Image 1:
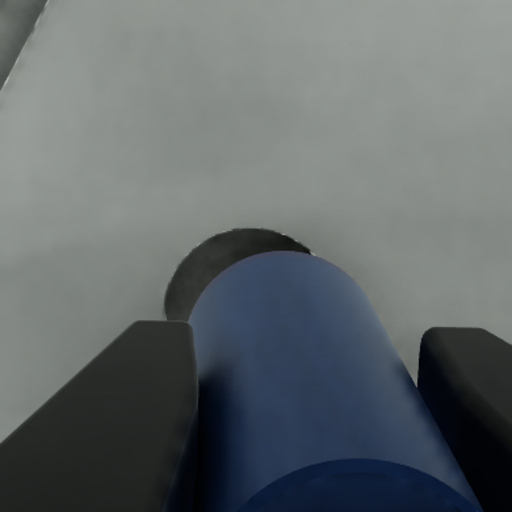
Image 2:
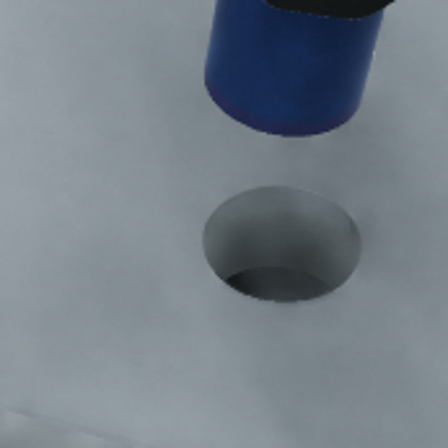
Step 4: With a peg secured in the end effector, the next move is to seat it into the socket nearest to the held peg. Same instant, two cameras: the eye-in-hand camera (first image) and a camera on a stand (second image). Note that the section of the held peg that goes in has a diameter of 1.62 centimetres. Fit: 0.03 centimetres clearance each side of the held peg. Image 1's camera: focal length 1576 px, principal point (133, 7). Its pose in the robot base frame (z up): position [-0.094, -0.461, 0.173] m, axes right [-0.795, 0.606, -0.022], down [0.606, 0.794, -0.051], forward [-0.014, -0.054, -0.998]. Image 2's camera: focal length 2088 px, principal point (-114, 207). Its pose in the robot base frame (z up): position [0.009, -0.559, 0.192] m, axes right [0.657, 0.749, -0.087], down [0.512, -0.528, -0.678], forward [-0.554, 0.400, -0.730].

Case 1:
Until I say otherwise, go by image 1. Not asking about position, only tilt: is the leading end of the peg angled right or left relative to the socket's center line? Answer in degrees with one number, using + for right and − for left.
-1
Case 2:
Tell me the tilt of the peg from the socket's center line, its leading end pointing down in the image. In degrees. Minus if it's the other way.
-6
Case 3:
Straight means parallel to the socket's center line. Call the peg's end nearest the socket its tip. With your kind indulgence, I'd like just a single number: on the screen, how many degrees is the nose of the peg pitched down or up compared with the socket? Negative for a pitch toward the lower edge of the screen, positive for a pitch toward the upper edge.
+6°
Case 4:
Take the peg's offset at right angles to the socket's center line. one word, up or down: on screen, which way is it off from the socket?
up
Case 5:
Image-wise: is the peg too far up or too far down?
Too far up
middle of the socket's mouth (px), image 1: (251, 316)
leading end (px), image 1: (282, 346)
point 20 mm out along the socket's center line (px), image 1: (263, 351)
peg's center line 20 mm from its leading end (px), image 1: (308, 425)
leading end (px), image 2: (282, 85)
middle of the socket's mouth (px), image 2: (281, 241)
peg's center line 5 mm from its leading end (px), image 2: (290, 48)
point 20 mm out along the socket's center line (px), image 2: (291, 110)
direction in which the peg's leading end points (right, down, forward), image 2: [-0.02, 0.70, 0.72]
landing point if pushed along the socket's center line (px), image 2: (271, 232)
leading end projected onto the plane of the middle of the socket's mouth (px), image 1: (265, 308)
